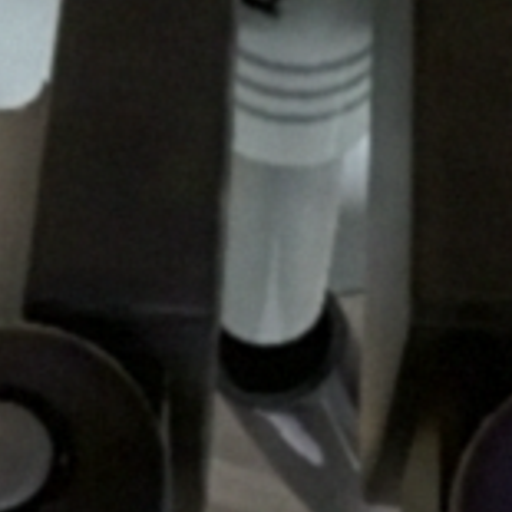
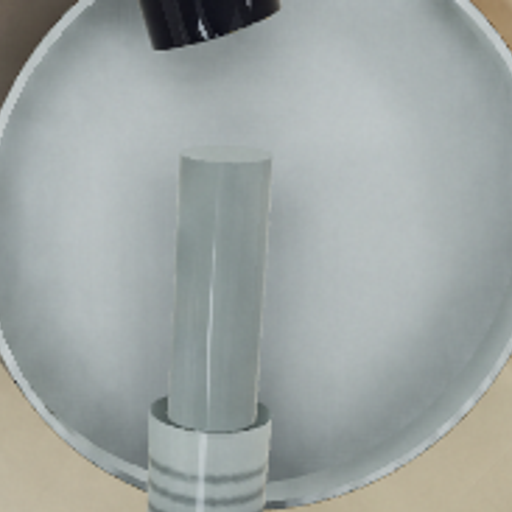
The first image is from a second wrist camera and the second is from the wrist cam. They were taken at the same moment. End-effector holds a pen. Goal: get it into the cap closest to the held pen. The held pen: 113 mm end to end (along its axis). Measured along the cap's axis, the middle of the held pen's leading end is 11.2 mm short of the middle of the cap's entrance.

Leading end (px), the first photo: [266, 292]
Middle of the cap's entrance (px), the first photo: [272, 336]
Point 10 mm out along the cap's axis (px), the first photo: [238, 283]
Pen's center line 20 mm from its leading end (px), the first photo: [281, 147]
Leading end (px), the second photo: [226, 153]
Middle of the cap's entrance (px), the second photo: [217, 30]
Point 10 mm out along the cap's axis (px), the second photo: [245, 130]
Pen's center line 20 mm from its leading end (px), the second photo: [214, 351]
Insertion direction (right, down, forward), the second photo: [-0.32, -0.91, -0.28]
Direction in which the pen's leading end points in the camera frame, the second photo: [0.00, -0.94, -0.34]
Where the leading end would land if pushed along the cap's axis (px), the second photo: [193, 40]
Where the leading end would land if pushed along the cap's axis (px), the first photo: [302, 352]
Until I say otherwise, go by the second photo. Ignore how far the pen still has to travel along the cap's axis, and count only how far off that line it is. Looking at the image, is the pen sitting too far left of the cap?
Yes
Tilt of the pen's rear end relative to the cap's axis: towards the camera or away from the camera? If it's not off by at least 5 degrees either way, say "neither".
neither
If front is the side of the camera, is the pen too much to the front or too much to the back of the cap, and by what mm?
Too much to the front, 2 mm.
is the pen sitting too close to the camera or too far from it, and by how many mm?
too close to the camera, 2 mm
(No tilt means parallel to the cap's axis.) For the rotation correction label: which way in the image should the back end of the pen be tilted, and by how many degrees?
Right, 19°
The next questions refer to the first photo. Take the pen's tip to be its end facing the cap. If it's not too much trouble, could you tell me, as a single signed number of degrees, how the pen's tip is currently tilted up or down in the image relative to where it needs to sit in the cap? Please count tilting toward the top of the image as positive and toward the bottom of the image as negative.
-3°
